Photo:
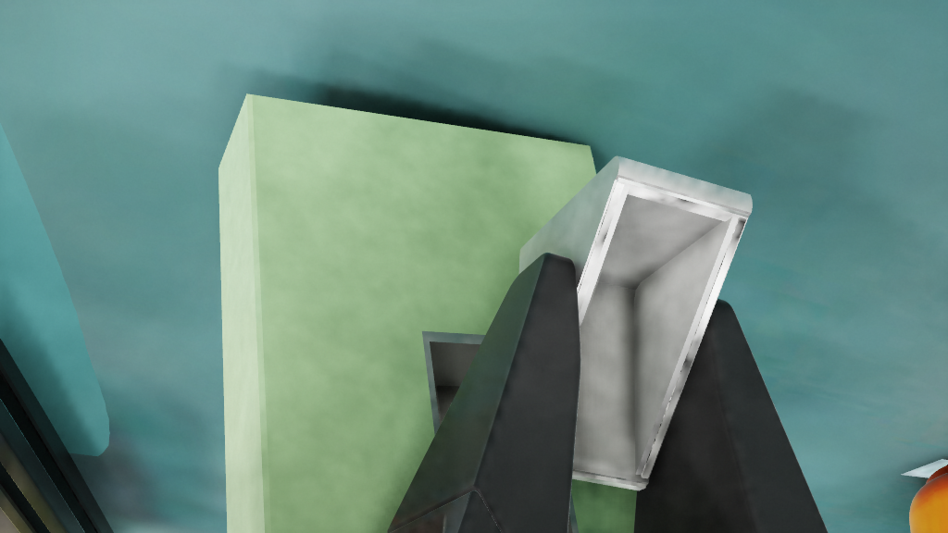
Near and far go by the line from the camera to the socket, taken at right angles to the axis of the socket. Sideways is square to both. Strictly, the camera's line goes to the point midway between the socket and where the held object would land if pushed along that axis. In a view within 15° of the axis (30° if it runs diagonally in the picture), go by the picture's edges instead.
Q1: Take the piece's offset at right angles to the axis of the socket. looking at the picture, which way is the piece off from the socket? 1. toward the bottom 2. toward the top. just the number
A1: 2
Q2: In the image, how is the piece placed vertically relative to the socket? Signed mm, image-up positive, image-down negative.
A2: +1.0 mm
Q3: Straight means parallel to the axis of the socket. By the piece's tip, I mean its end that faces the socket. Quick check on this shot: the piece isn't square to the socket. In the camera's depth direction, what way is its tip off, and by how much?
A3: Away from the camera, 5°
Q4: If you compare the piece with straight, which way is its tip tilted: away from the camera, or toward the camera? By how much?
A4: Away from the camera, 5 degrees
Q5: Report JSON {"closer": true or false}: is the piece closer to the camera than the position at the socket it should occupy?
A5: {"closer": false}
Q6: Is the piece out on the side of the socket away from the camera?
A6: Yes
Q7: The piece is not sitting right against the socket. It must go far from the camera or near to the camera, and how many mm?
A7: Near to the camera, by 2.0 mm.
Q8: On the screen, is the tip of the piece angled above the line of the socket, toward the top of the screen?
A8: Yes
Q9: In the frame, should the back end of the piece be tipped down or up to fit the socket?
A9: up
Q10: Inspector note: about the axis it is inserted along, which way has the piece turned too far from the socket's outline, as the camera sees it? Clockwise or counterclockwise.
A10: clockwise
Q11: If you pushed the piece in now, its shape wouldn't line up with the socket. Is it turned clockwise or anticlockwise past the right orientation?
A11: It's turned clockwise past it.
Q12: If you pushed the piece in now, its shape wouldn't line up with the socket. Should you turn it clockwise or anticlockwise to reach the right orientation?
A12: Turn it anticlockwise.
